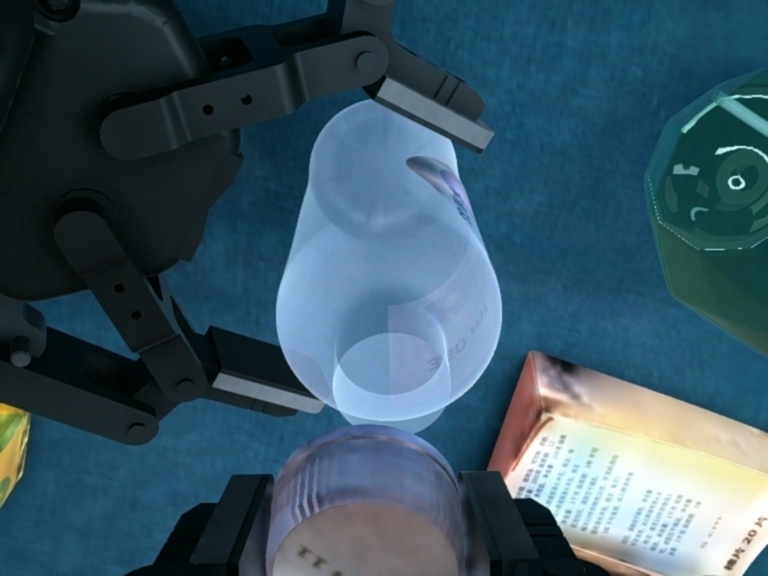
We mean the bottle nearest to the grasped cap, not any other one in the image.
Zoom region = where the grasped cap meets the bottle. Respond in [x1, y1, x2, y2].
[210, 236, 550, 576]
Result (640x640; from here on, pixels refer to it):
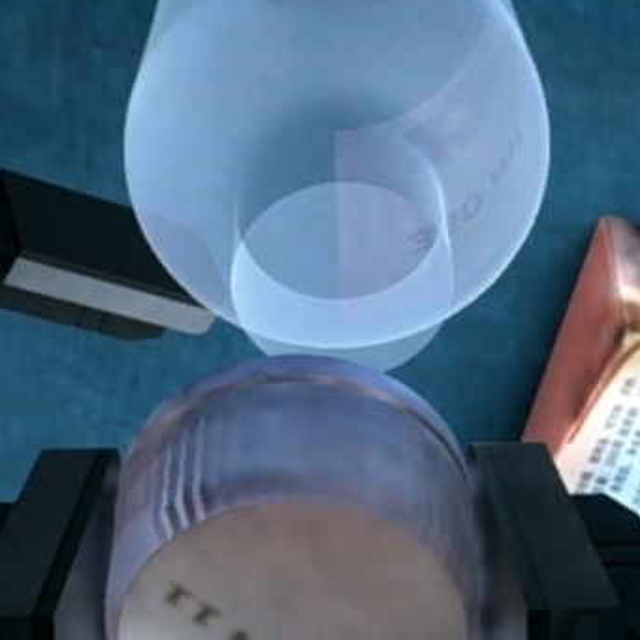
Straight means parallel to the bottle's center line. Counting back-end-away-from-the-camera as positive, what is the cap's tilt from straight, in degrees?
4 degrees
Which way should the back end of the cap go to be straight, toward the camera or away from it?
Toward the camera, by 4°.
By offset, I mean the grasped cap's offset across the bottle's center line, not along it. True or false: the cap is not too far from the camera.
False
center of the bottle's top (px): [342, 283]
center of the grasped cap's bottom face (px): [294, 499]
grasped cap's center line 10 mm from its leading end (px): [294, 574]
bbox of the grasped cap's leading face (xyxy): [117, 353, 468, 632]
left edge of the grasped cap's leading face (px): [118, 506]
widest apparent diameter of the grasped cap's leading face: 351 px
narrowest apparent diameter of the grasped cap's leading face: 278 px
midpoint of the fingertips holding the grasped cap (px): [295, 574]
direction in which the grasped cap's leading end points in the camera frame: [-0.02, -0.43, 0.90]
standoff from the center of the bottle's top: 34 mm
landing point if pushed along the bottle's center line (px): [292, 321]
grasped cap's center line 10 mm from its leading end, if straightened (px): [294, 567]
